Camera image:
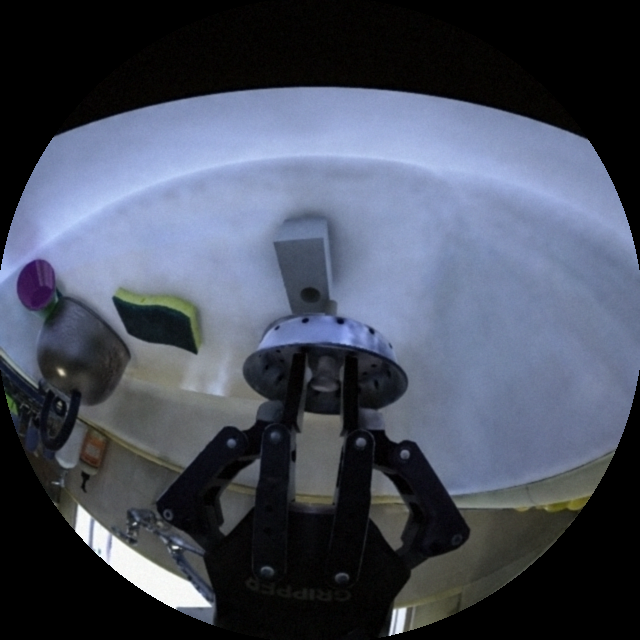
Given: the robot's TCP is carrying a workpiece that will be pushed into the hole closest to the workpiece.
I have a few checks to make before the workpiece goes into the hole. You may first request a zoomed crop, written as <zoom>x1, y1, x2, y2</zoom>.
<zoom>260, 250, 370, 360</zoom>
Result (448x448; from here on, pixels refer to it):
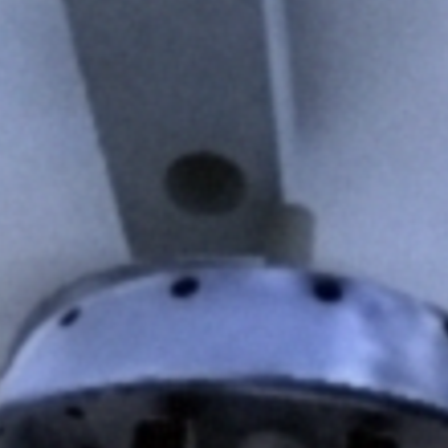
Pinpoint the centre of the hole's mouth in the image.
(205, 184)
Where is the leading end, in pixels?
(294, 216)
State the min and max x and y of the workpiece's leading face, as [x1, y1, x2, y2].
[270, 198, 317, 233]
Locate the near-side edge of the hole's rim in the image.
(206, 152)
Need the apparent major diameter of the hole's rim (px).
84 px
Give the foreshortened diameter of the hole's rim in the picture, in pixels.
63 px
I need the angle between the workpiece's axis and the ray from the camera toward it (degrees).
44.2 degrees
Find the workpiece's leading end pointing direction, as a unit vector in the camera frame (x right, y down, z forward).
[0.10, -0.75, 0.66]
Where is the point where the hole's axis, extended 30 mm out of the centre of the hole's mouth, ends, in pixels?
(185, 327)
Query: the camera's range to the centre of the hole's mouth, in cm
14.7 cm
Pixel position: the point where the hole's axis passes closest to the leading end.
(204, 194)
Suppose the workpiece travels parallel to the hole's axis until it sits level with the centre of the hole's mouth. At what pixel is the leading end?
(294, 206)
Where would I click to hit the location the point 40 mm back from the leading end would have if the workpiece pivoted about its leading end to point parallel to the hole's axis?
(285, 422)
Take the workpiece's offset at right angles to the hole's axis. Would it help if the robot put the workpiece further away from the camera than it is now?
No
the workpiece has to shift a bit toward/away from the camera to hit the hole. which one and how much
toward, 3.1 mm
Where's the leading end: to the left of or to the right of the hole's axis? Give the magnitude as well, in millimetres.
Right, 14.7 mm
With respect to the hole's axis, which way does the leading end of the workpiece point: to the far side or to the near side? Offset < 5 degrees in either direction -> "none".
none
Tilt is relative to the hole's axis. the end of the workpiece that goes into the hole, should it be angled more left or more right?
left
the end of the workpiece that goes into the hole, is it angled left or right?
right
